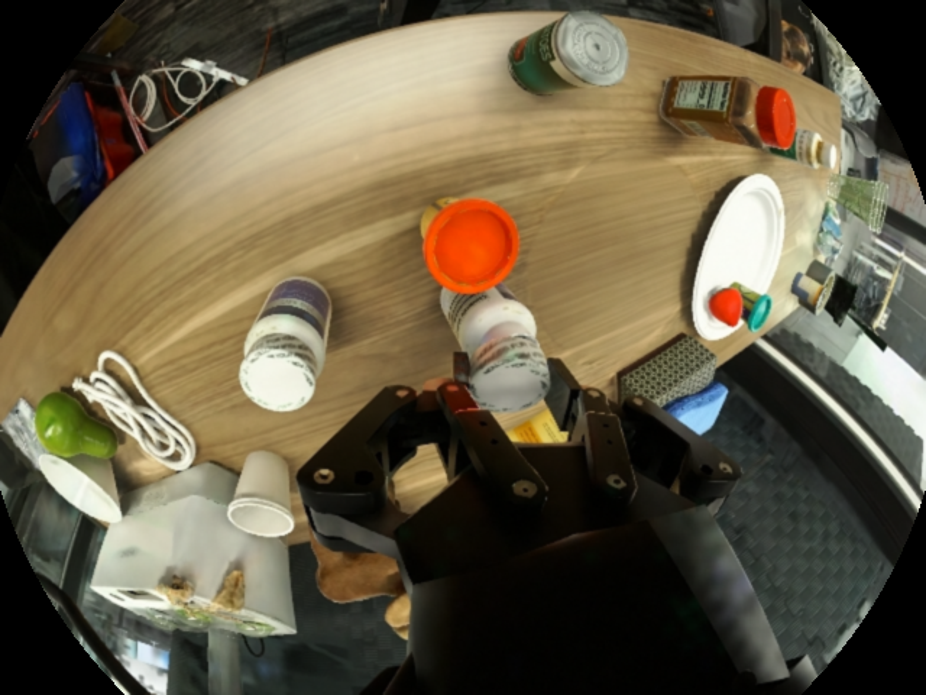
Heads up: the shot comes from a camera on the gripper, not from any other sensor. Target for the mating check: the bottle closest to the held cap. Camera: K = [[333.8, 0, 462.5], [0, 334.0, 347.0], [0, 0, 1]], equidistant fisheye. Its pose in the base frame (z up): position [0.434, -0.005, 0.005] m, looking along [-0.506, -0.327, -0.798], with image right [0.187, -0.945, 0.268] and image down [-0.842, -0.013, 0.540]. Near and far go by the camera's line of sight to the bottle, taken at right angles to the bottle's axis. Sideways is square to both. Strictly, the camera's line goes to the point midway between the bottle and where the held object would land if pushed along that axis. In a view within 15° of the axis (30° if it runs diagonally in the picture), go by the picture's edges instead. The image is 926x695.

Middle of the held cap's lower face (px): [507, 364]
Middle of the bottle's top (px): [514, 358]
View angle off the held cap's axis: 46°
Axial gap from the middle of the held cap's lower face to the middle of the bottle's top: 7.0 mm
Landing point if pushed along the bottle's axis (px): [502, 356]
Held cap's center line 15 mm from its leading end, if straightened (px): [518, 382]
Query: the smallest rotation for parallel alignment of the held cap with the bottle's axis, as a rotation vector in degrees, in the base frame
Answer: [13, 11, 0]
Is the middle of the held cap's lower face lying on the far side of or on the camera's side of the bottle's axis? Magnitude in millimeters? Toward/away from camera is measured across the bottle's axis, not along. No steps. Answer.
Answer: Camera's side, 6.2 mm
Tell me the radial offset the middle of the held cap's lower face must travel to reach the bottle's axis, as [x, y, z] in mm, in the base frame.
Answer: [-1.5, -7.6, 0.0]
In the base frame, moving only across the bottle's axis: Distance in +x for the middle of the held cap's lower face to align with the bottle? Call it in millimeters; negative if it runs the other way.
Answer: -1.5
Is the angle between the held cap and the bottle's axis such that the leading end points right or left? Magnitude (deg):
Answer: Right, 17°
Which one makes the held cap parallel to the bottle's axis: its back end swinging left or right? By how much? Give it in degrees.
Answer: Right, 17°
